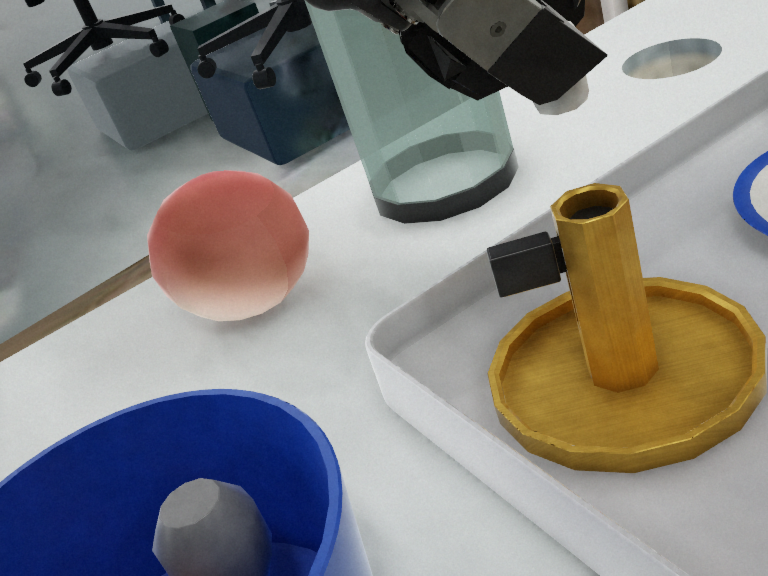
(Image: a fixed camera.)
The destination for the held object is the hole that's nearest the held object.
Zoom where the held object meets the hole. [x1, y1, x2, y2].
[490, 60, 680, 250]
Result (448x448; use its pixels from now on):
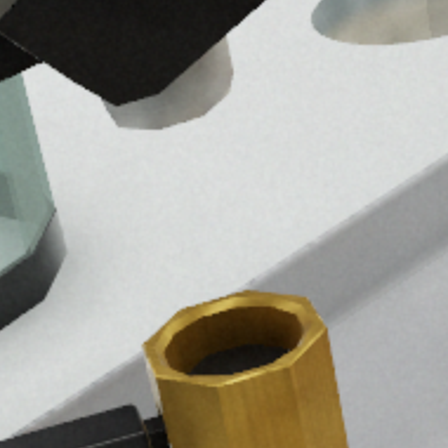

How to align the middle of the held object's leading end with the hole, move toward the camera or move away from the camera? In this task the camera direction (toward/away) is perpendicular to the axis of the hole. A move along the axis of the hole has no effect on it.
toward

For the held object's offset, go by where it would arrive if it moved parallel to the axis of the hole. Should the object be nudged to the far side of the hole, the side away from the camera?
No

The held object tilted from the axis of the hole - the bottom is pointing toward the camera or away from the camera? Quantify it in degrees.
away, 1 degree

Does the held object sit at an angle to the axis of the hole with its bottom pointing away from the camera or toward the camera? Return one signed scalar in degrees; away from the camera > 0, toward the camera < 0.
1

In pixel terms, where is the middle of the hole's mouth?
[232, 335]

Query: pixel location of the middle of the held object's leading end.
[169, 104]

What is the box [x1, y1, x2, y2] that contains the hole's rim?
[160, 298, 306, 373]

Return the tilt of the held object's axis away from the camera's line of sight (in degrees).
66 degrees

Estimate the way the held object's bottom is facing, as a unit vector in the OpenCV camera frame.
[0.30, 0.80, 0.52]

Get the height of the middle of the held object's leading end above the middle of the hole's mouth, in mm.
33.8 mm

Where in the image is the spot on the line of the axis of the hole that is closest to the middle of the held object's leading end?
[184, 104]

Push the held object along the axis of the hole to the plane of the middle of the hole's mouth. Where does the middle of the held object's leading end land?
[217, 334]
